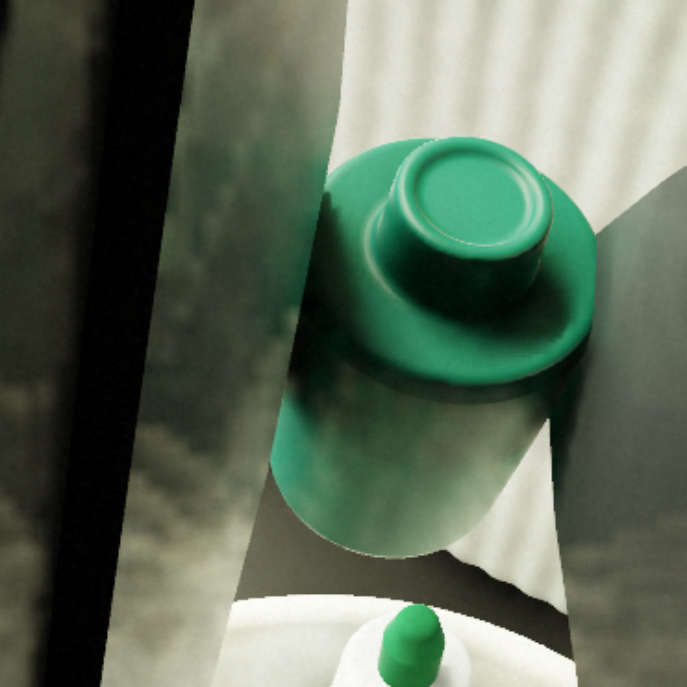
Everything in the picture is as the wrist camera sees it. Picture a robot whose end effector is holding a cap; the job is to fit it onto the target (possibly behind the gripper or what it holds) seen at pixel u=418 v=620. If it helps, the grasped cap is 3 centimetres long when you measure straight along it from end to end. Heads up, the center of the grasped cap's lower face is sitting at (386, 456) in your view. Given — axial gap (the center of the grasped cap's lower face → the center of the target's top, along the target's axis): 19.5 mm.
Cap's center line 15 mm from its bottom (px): (424, 335)
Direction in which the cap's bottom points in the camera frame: [-0.22, 0.57, 0.79]
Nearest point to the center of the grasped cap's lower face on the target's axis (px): (453, 494)
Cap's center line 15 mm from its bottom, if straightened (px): (412, 331)
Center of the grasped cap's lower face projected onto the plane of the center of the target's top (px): (360, 586)

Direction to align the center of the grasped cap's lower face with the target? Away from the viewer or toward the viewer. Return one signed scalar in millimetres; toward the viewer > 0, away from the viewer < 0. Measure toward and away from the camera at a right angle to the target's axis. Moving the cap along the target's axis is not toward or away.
1.9

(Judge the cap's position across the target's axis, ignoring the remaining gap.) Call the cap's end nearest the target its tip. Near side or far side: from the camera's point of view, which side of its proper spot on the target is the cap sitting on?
Far side

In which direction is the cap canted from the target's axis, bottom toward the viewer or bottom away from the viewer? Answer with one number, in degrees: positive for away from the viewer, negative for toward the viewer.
0

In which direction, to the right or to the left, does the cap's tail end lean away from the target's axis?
Right

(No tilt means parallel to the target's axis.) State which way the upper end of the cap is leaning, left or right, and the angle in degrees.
Right, 3 degrees
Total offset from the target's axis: 5.6 mm
